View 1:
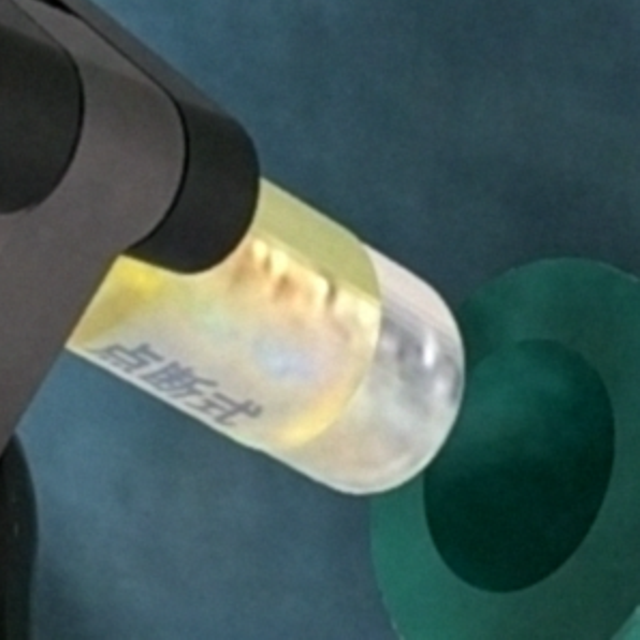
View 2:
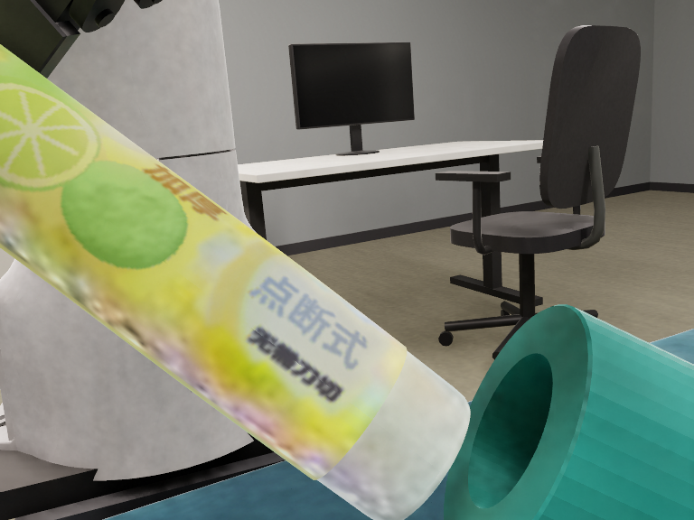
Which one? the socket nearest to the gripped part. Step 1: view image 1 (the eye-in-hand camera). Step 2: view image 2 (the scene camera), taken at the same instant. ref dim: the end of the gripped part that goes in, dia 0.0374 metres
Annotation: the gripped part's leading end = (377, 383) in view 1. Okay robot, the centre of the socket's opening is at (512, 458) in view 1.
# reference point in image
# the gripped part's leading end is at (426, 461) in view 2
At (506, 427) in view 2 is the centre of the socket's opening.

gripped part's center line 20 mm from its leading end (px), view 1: (285, 330)
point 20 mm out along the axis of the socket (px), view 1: (399, 394)
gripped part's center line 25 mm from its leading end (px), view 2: (341, 398)
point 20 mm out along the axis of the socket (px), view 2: (431, 392)
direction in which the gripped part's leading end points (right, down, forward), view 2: [0.80, 0.60, 0.03]
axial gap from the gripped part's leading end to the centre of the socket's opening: 14.5 mm
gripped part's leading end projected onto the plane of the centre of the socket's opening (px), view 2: (481, 486)
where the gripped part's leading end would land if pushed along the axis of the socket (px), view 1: (454, 426)
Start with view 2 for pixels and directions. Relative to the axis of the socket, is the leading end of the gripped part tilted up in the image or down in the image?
down
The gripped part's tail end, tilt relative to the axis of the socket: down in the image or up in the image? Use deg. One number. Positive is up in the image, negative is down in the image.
11.4
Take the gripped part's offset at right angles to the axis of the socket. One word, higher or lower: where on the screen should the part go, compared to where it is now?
higher
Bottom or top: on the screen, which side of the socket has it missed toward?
bottom
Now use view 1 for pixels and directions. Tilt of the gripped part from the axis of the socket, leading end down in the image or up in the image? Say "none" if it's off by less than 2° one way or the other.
none
